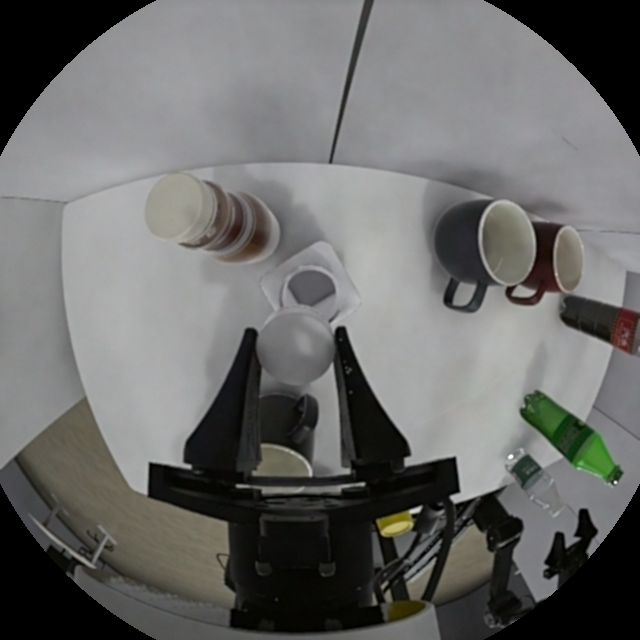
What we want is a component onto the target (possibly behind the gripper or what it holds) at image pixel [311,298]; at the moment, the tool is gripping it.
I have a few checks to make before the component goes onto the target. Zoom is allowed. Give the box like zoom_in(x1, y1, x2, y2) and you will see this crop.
zoom_in(180, 250, 400, 470)
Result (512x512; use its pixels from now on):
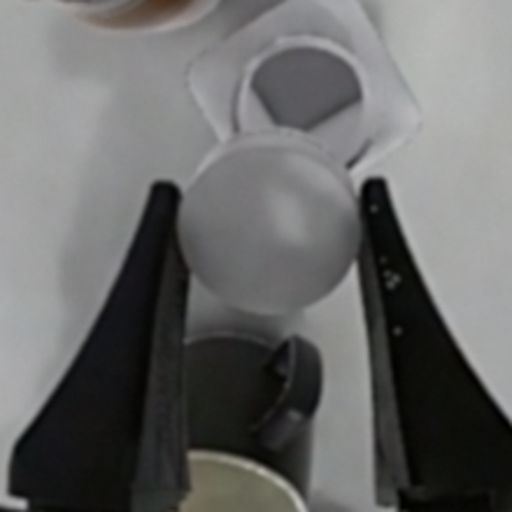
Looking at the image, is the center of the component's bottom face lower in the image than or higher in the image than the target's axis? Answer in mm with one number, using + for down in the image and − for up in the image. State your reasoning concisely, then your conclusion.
Leading end at x=272, y=209, target at x=304, y=113
Gap along the axis ≈ 4.2 mm
Pushed straight on, it lands at x=273, y=203
Its miss has a component of 90.8 px down in the image
Scale that way ≈ 3.95 px/mm
Offset = 90.8 / 3.95 = 23.0 mm
Answer: 23.0
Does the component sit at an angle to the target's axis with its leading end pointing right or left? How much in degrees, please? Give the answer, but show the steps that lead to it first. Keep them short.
Leading end at x=272, y=209
10 mm back along its center line: x=270, y=224
If it were straight, that would be at x=270, y=223
The difference has a component of 0.2 px left
At about 4.38 px/mm, that's 0.2 / 4.38 = 0.0 mm
Its back end leans asin(0.0 / 10) = 0° that way
Answer: 0°
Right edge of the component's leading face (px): x=357, y=208
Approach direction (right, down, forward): [-0.04, -0.25, 0.97]
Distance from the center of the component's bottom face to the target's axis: 24.4 mm
